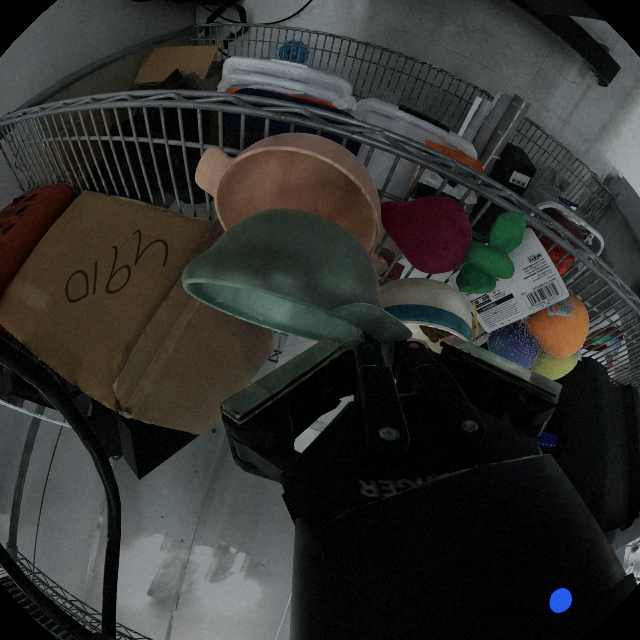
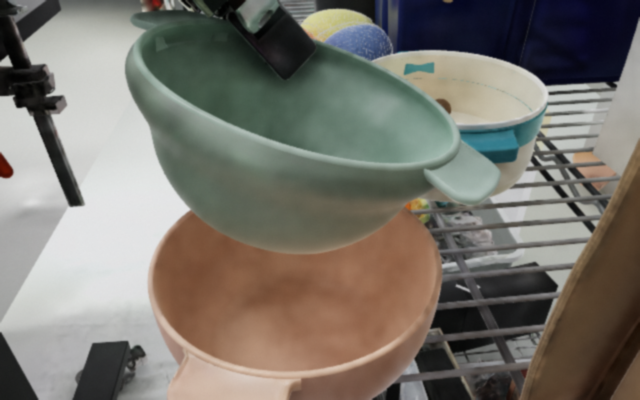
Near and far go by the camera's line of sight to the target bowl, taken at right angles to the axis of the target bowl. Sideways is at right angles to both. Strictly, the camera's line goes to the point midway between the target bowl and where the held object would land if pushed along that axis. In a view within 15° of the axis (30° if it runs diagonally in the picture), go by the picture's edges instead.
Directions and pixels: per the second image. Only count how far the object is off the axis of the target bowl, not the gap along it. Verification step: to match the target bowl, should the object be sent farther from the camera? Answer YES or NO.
NO

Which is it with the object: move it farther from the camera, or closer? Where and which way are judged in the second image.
Move it closer to the camera, 15 mm.

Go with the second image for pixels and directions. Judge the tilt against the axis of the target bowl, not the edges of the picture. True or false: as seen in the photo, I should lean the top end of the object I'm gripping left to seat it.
True

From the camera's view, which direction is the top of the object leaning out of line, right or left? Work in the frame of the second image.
Right

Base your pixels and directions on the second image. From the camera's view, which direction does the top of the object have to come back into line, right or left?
Left

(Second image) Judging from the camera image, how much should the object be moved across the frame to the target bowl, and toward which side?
8 mm toward the right

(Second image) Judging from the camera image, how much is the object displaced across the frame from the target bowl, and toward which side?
8 mm toward the left

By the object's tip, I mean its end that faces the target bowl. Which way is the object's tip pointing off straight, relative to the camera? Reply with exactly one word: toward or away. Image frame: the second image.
toward

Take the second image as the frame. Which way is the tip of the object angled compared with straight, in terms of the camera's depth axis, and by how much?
Toward the camera, 2°
